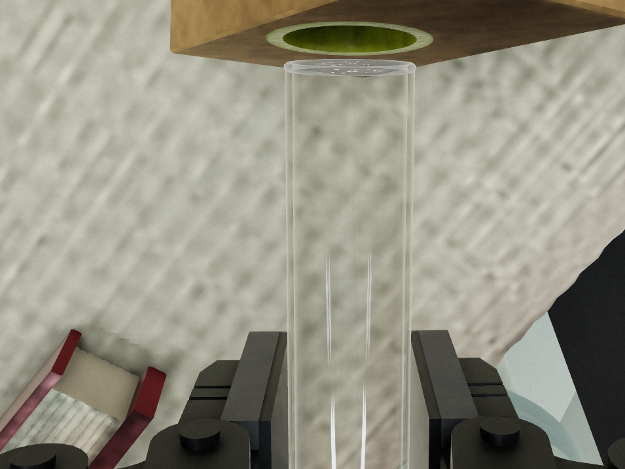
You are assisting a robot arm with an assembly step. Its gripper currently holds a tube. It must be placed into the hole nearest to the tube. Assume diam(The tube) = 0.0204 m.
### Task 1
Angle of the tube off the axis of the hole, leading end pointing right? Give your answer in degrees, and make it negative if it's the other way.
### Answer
0
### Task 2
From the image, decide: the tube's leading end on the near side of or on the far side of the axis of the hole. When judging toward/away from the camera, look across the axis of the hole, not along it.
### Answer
Near side
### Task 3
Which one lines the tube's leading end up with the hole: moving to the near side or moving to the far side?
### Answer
Far side
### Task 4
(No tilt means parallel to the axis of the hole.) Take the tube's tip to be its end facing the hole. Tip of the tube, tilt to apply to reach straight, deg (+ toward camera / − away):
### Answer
-14°
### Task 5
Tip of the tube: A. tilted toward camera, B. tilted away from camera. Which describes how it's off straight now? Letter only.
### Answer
A
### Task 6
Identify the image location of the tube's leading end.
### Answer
[350, 62]
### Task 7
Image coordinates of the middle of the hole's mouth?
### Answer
[349, 39]
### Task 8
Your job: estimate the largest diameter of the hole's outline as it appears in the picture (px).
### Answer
134 px
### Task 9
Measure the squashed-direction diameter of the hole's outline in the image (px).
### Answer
27 px
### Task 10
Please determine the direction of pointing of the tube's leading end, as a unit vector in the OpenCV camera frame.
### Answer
[0.01, -0.99, -0.17]
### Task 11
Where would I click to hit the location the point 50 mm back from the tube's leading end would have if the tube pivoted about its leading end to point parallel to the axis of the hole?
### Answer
[348, 392]
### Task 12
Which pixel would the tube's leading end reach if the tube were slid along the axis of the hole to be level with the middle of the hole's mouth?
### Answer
[350, 34]
